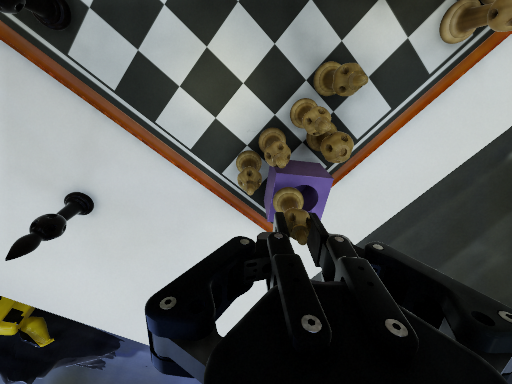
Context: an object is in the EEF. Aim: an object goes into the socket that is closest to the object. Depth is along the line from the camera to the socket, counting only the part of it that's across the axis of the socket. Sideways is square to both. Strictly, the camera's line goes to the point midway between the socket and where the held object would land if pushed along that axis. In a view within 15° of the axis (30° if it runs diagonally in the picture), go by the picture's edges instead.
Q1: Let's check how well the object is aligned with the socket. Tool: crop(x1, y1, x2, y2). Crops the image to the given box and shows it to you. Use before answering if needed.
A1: crop(200, 170, 340, 310)
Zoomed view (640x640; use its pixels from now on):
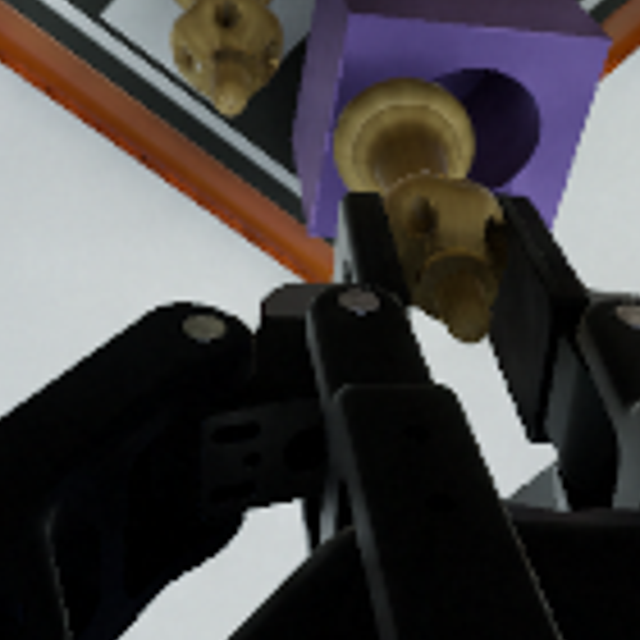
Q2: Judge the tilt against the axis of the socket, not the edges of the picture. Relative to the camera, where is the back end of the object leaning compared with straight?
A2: Toward the camera
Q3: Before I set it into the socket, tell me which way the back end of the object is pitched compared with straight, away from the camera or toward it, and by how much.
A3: Toward the camera by 8°
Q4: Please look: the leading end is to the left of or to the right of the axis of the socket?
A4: left
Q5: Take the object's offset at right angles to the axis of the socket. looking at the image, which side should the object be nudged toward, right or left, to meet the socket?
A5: right
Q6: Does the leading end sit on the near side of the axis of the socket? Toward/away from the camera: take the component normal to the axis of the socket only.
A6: yes
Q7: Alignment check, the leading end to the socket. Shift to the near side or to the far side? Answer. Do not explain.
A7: far side
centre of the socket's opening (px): [467, 135]
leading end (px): [401, 139]
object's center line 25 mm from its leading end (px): [420, 193]
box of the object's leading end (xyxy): [332, 74, 469, 201]
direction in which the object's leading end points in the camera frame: [0.00, -0.34, 0.94]
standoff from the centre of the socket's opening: 5.5 mm
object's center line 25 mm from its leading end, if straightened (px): [426, 210]
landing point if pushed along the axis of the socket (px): [396, 126]
